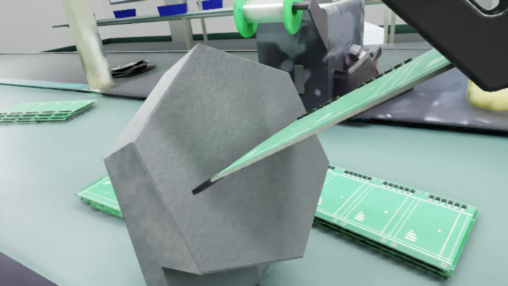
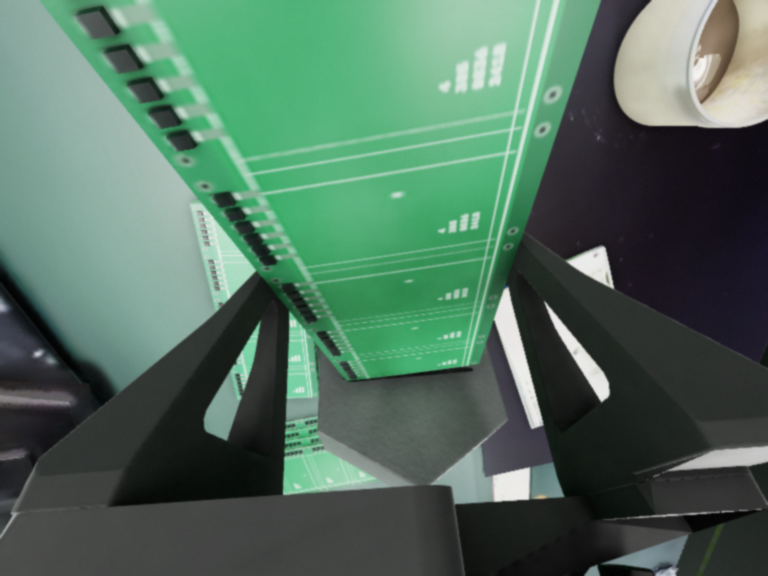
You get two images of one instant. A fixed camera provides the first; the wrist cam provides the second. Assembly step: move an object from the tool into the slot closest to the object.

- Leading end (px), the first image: [261, 145]
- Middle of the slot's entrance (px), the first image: [253, 154]
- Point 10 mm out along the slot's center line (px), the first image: [265, 151]
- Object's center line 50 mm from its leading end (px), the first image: [346, 101]
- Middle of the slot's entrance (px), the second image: [408, 372]
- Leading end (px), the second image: [411, 371]
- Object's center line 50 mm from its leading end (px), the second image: [405, 339]
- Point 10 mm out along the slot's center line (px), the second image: [409, 365]
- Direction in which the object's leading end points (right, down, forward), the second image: [0.13, 0.52, 0.84]
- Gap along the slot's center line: 10 mm
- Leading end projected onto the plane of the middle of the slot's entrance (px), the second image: [410, 378]
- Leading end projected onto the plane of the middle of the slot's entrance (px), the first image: [249, 148]
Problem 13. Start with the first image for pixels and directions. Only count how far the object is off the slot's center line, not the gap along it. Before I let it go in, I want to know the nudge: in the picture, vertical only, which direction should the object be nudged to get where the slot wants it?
Down
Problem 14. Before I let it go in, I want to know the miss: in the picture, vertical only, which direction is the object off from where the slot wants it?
Up
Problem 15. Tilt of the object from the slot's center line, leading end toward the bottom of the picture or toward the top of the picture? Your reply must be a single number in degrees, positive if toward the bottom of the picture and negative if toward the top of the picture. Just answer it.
8
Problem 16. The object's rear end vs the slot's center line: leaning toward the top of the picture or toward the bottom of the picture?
Up
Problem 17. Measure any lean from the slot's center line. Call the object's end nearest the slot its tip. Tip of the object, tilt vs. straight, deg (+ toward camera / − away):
9°
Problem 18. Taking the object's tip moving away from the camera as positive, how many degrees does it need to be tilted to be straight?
9°
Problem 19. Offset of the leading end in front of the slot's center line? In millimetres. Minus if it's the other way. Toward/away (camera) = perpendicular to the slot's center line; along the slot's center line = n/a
1
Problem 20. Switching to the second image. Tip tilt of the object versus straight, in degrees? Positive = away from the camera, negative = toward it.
+9°
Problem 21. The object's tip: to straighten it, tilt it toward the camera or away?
Toward, by 9°.
